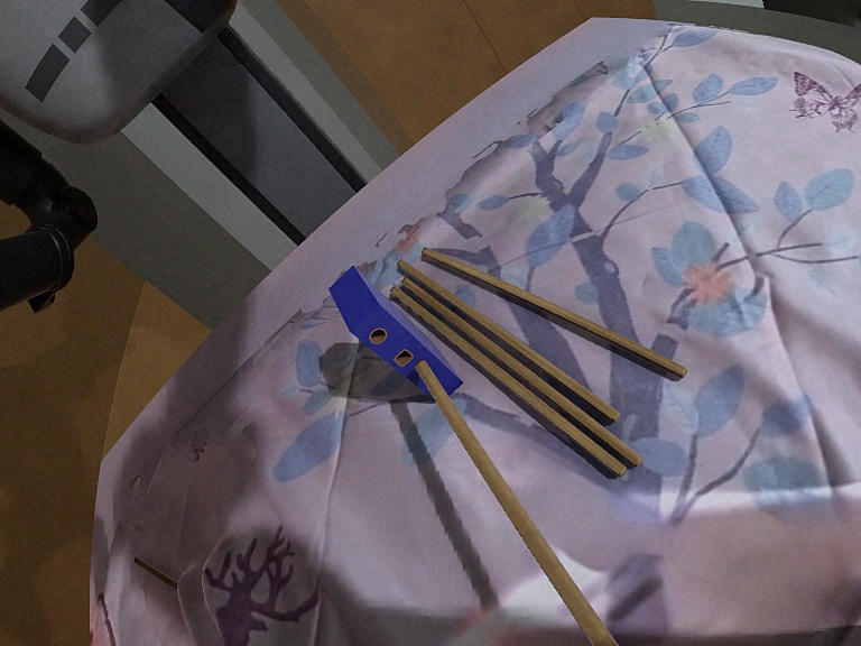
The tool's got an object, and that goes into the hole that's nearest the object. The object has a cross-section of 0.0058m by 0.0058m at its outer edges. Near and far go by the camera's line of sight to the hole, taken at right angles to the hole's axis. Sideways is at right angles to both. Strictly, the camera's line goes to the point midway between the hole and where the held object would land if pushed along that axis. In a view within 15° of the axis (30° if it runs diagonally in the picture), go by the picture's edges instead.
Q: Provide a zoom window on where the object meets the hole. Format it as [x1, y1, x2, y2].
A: [350, 310, 470, 430]
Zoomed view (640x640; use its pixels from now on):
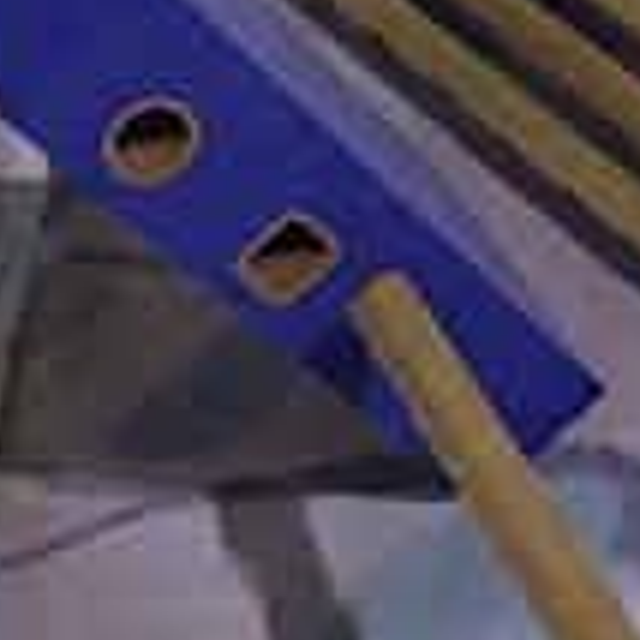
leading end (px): [376, 293]
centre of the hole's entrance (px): [288, 258]
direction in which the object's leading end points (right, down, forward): [-0.36, -0.47, 0.81]
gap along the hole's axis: 10 mm
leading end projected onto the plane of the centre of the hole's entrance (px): [334, 232]

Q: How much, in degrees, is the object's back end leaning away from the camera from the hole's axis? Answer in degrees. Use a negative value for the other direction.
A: -4

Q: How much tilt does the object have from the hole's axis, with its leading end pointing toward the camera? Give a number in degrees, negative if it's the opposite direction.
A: -4

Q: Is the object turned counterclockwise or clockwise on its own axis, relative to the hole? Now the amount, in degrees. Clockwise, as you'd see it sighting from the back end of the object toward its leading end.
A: Unclear from this view: somewhere between 32 degrees clockwise and 2 degrees clockwise. A closer look or another angle would help.

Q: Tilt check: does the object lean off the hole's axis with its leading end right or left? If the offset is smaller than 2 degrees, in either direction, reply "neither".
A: neither

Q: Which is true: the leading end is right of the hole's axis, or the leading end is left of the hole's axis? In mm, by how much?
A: right, 5 mm

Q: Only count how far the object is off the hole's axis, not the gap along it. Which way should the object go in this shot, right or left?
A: It should go left.

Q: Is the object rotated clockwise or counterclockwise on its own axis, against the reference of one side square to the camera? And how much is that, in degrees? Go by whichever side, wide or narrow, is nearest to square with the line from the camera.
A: Hard to tell from this view: probably between 7 degrees clockwise and 23 degrees counterclockwise. A closer look or another angle would help.
